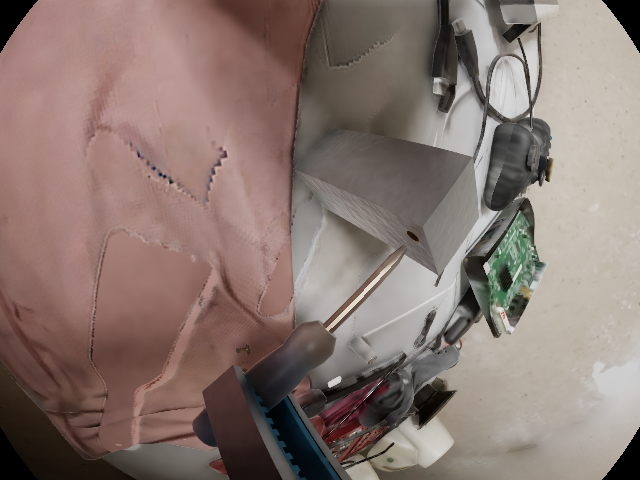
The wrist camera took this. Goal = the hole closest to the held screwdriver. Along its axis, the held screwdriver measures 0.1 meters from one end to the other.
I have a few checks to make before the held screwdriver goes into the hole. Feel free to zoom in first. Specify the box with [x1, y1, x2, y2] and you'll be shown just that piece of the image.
[350, 210, 460, 320]
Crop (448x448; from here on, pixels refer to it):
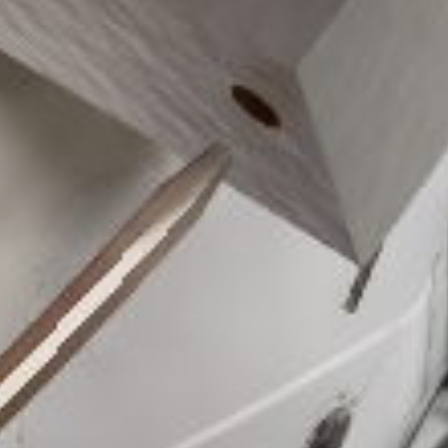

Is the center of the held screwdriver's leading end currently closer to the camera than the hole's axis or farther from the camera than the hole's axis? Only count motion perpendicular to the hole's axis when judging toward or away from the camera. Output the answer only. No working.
Farther

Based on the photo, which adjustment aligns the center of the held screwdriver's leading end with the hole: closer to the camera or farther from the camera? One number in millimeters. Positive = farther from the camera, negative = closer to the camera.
-8.1

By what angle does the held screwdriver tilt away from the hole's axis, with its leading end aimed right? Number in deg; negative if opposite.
2

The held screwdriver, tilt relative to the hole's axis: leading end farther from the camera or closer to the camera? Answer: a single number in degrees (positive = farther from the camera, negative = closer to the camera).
2
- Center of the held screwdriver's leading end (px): (227, 148)
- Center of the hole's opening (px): (255, 107)
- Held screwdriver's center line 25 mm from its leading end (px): (11, 381)
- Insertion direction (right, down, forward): [0.67, -0.74, 0.08]
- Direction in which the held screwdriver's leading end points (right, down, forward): [0.70, -0.71, 0.09]
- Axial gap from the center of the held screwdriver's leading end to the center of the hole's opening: 1.4 mm
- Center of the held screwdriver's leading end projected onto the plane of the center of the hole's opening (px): (238, 134)
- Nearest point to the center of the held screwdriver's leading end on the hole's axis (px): (243, 121)
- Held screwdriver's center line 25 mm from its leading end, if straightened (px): (21, 391)
